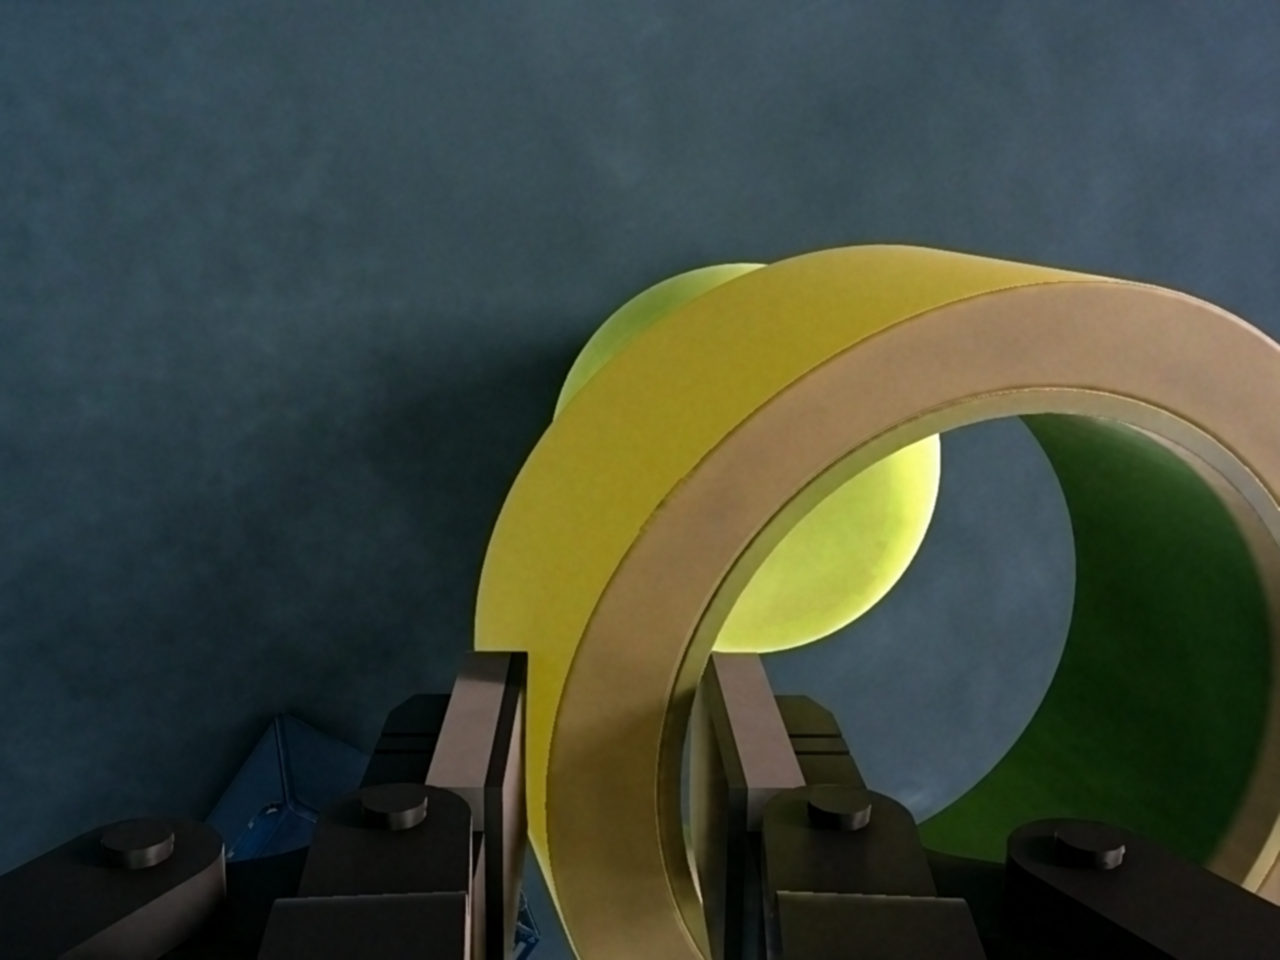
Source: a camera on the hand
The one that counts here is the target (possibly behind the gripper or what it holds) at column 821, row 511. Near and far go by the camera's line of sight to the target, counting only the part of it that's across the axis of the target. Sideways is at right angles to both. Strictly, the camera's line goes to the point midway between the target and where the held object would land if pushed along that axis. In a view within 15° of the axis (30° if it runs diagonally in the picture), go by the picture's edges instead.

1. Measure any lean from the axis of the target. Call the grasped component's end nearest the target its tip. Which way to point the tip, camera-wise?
Toward the camera.
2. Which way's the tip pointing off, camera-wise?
Away from the camera.
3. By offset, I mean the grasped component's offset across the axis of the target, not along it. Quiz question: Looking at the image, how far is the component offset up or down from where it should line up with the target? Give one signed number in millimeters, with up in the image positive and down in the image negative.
-9.9 mm
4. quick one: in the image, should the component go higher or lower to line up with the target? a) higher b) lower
a
